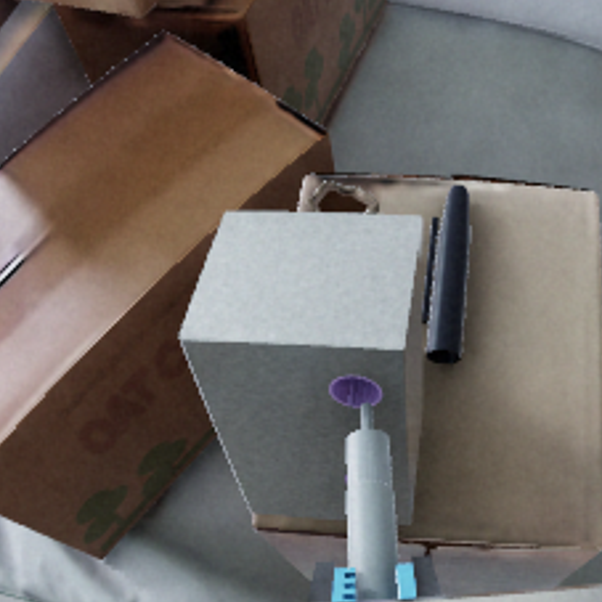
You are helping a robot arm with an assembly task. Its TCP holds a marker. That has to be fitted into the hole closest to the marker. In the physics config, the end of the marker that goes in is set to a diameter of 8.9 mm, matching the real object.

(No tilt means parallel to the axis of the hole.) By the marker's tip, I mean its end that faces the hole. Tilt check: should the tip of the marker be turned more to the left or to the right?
right
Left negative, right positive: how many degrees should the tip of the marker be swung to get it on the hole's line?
9.2°
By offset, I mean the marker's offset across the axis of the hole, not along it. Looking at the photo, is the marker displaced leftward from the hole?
No
